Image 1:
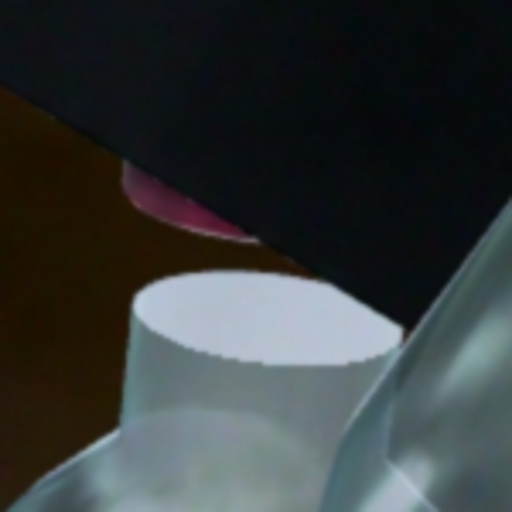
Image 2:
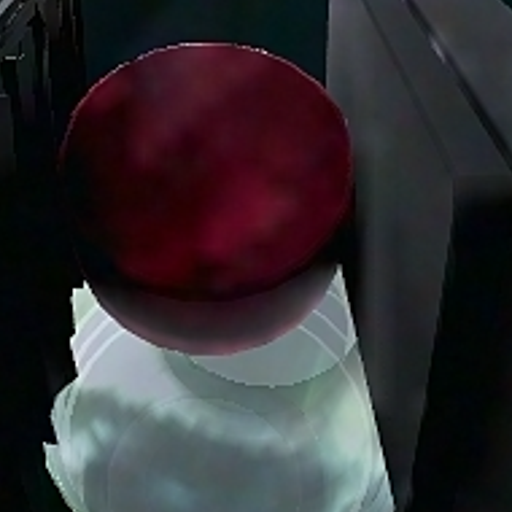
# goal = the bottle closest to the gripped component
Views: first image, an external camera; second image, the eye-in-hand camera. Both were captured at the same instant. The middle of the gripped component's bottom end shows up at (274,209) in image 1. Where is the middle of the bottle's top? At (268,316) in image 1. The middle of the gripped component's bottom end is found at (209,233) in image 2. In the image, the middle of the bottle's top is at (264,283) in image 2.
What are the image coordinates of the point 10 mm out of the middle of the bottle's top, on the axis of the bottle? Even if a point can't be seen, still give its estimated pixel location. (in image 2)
(276,240)
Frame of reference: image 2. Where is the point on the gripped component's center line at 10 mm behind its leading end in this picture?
(207,179)
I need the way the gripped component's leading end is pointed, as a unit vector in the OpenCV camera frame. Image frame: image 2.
[-0.05, 0.57, 0.82]
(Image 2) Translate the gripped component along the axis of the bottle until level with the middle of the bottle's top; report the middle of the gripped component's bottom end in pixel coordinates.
(205,263)
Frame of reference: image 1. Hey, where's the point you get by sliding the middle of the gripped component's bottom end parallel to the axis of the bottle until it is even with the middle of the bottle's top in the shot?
(265,291)
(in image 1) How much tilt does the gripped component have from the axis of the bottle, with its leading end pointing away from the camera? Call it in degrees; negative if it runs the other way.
-4
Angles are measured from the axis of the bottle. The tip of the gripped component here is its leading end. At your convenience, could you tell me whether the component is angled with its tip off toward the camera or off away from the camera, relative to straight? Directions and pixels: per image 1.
Toward
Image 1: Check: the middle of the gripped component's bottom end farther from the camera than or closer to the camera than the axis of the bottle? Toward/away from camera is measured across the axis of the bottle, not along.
Farther
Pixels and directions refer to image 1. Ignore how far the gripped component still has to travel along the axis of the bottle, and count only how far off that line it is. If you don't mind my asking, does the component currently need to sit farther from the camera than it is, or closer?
closer
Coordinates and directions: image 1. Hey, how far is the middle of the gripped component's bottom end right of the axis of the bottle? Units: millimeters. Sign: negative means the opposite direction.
-0.5
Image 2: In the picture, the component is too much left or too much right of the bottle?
Too much left
